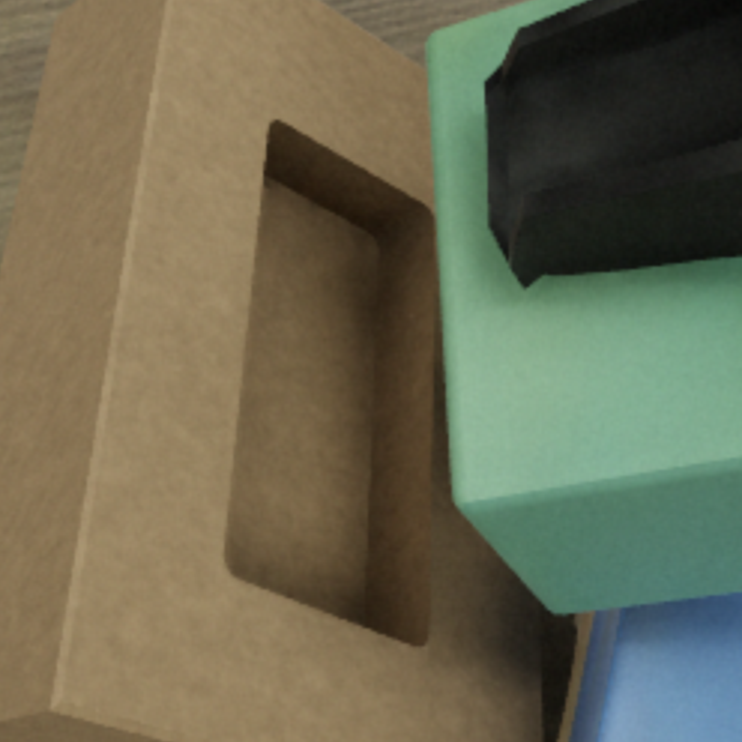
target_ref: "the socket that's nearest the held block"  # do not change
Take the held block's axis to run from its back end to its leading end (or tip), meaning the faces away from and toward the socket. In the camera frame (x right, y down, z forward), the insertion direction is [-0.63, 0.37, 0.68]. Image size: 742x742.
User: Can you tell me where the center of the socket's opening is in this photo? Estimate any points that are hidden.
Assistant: [344, 368]
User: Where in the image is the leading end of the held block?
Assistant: [481, 310]
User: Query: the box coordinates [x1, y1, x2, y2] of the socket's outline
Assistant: [220, 113, 436, 650]
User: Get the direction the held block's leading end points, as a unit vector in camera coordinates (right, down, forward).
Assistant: [-0.88, 0.25, 0.40]
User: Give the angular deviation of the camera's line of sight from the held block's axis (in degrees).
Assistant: 75 degrees
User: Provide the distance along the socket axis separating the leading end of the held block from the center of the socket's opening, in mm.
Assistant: 21.6 mm
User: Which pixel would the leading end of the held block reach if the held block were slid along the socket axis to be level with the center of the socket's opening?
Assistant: [344, 367]
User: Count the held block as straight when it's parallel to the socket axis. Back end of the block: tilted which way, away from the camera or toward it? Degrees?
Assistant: Away from the camera, 21°
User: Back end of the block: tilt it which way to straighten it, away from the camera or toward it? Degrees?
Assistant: Toward the camera, 21°
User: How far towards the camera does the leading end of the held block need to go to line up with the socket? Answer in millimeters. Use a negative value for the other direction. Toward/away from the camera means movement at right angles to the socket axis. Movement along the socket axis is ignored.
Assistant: +0.1
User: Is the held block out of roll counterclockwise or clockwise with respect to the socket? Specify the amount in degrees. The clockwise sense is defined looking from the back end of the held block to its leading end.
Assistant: 0 degrees
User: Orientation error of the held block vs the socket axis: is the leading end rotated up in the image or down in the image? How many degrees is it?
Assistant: up, 10 degrees
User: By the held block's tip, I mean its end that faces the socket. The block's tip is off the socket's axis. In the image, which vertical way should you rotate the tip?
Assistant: Down
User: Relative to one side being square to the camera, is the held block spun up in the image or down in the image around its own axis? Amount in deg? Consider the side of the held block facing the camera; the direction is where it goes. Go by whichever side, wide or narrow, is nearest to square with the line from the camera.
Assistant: up, 32 degrees
